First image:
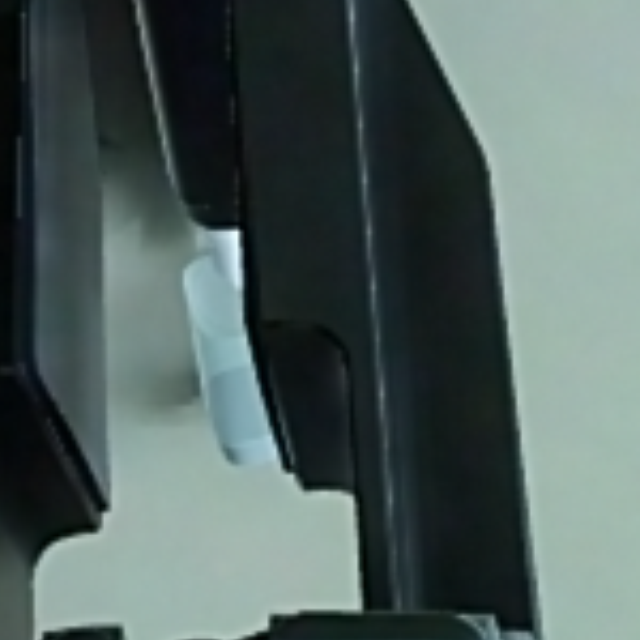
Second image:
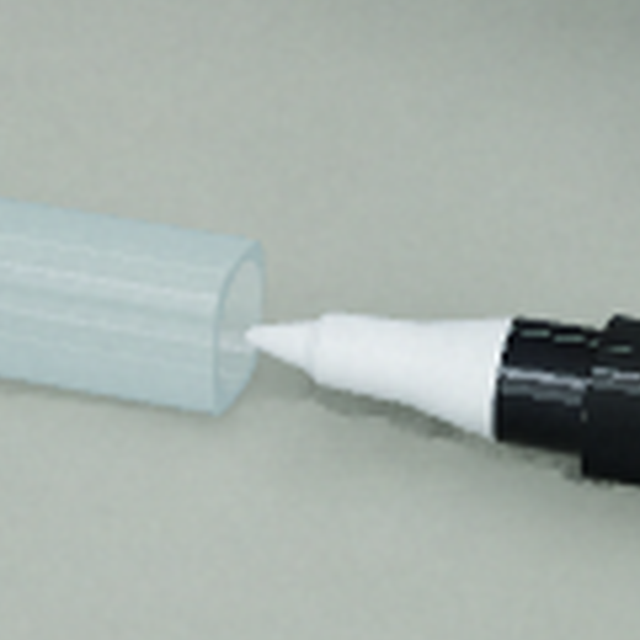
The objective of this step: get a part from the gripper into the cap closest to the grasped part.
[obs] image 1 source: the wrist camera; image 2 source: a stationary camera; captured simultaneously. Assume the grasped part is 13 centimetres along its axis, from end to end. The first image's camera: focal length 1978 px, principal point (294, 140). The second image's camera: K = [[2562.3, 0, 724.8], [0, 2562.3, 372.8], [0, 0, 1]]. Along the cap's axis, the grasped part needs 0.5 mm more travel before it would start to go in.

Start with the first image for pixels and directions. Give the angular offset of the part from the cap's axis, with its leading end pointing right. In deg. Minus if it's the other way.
0.9
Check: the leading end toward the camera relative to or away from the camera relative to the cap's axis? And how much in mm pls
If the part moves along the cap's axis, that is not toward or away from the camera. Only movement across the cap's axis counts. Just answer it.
0.4 mm away
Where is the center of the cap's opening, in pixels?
(237, 291)
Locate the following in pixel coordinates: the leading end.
(238, 285)
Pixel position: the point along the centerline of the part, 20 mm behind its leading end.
(222, 181)
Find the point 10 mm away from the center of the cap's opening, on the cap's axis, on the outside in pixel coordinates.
(230, 241)
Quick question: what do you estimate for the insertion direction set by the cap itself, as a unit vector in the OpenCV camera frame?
[0.04, 0.56, 0.83]
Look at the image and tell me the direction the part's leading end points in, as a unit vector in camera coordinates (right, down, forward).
[0.05, 0.56, 0.83]
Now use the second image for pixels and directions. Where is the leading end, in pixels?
(245, 334)
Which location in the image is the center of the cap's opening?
(239, 326)
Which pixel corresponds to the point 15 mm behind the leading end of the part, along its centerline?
(469, 373)
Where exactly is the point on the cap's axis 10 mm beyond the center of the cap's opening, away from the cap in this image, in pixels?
(388, 351)
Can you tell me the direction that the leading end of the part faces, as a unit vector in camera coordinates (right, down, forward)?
[-0.98, -0.17, 0.07]
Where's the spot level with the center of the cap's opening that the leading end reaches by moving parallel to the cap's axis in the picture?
(238, 333)
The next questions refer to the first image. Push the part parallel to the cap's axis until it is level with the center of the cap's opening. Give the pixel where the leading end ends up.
(238, 287)
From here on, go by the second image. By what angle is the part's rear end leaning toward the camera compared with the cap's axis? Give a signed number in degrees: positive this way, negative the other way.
-1.0
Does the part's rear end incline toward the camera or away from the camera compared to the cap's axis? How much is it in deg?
1.0 deg away
